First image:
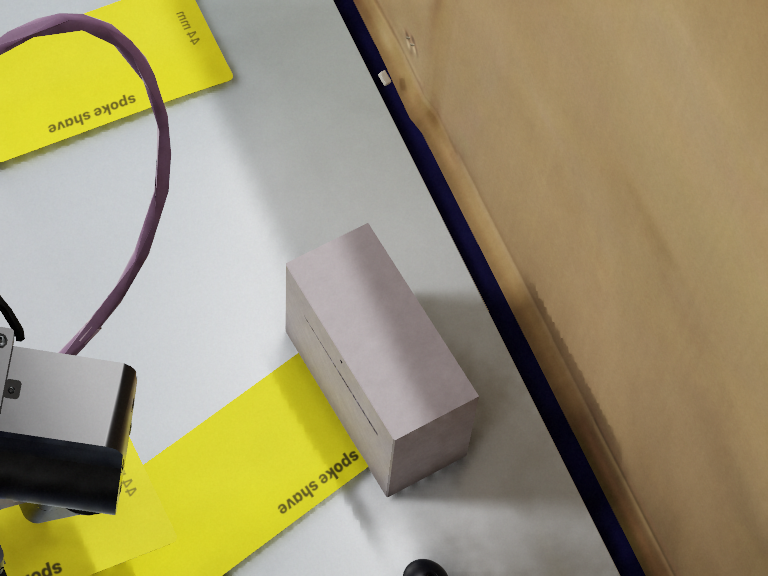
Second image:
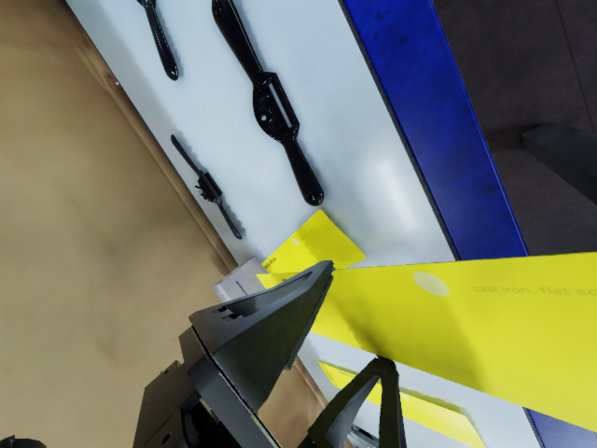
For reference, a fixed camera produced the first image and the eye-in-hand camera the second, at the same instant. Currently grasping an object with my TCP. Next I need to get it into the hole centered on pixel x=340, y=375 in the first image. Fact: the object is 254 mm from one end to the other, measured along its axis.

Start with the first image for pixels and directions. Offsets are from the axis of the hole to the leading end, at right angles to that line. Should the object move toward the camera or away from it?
away
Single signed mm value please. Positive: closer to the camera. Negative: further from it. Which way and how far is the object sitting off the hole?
20
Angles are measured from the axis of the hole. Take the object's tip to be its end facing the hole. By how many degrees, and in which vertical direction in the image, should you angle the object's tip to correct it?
6° up
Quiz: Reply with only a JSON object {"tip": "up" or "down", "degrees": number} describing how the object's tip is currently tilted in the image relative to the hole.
{"tip": "down", "degrees": 6}
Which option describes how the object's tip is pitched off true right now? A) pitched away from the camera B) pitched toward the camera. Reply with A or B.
A
